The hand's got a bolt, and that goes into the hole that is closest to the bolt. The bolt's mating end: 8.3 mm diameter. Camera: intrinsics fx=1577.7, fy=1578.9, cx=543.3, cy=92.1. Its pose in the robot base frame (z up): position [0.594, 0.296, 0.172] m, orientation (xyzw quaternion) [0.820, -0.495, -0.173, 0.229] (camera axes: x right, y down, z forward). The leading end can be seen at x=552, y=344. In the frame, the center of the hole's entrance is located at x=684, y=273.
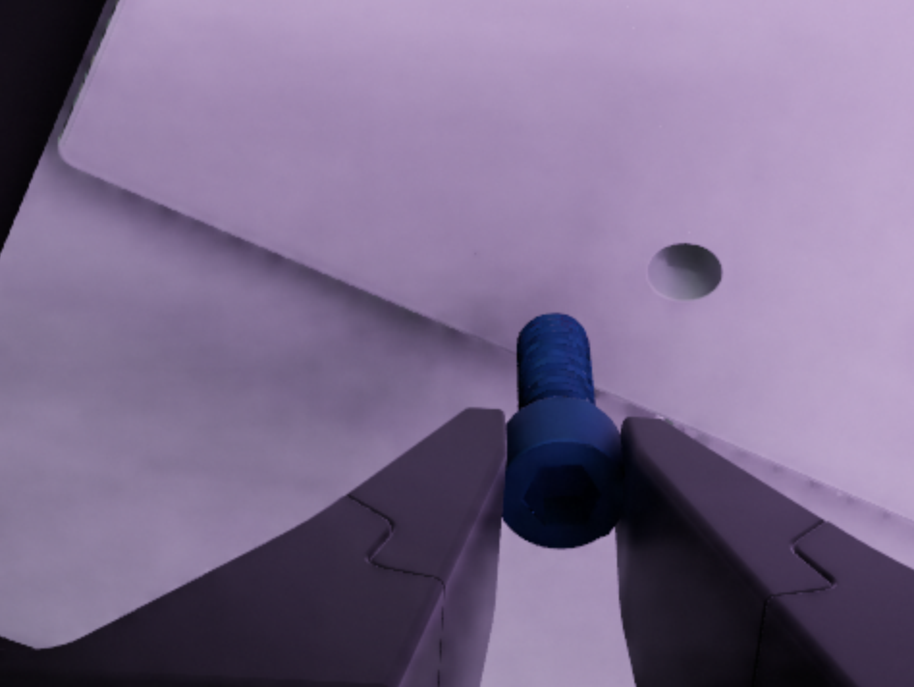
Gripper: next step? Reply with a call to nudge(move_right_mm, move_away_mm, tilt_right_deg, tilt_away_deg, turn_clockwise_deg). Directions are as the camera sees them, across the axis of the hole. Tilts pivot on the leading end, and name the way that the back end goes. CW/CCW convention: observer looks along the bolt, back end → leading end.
nudge(15.3, 3.7, -5, 11, 0)

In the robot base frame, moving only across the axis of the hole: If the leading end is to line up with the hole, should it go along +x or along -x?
+x

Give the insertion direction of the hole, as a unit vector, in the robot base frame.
[0.00, 0.00, -1.00]

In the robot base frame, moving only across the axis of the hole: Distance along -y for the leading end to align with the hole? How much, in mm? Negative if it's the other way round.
+15

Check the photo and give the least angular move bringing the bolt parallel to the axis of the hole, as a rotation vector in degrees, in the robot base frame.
[0, -12, 0]

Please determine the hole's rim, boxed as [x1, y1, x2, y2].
[648, 244, 720, 301]

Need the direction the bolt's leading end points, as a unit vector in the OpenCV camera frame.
[-0.04, -0.38, 0.92]

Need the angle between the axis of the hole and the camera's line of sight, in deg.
40°

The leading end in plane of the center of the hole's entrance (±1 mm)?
No

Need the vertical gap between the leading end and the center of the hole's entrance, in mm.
18 mm

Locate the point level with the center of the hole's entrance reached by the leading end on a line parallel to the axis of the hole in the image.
x=560, y=246

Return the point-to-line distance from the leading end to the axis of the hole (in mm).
16 mm
